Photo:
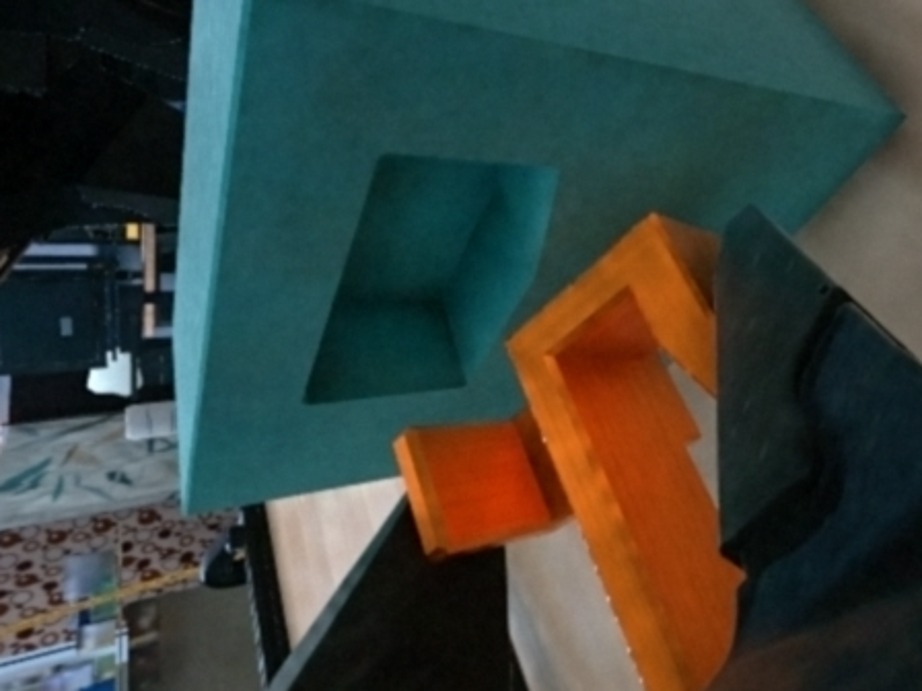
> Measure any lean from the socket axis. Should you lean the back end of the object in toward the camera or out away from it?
toward

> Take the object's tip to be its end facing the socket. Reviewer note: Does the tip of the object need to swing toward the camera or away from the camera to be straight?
The tip needs to swing 4° away from the camera.

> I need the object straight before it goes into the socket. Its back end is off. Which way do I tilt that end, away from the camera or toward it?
Toward the camera.

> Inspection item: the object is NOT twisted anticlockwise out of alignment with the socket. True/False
True

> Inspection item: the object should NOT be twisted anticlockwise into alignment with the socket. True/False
False

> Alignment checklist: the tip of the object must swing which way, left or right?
right

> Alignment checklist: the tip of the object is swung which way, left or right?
left

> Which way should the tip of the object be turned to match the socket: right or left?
Right

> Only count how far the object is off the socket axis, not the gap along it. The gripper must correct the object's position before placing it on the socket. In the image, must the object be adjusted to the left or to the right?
To the left

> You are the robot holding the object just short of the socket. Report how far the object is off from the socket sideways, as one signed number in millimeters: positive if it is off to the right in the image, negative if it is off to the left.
+15.3 mm
